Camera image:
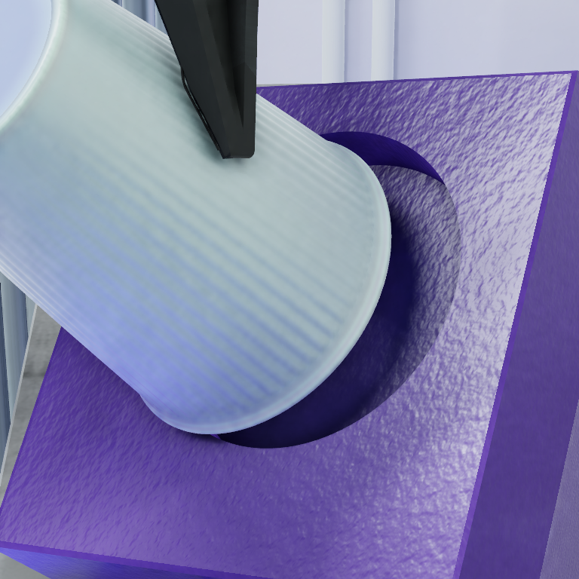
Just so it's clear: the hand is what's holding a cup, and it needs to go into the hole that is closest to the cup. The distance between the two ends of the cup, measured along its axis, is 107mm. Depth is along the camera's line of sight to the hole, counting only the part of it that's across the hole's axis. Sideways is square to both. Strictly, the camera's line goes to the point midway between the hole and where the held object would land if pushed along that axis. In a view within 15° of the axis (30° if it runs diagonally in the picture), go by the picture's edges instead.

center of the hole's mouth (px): (302, 284)
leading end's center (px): (256, 284)
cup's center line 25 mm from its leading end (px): (196, 238)
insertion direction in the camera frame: [0.49, 0.44, 0.75]
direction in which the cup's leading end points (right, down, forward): [0.58, 0.45, 0.68]
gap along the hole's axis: 6.1 mm
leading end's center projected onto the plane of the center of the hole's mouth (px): (268, 295)
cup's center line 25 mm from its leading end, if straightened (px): (205, 240)
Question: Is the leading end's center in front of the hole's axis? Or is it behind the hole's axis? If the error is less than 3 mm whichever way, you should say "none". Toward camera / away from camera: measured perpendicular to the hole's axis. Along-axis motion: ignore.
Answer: behind
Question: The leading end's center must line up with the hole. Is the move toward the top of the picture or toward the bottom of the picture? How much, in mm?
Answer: 7.9 mm up
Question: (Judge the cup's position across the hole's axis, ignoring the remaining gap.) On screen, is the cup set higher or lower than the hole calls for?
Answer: lower
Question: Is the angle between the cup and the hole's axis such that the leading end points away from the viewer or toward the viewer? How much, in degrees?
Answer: 6° toward
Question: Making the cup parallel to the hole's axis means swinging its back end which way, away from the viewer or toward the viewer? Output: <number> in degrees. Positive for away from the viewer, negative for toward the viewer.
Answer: -6
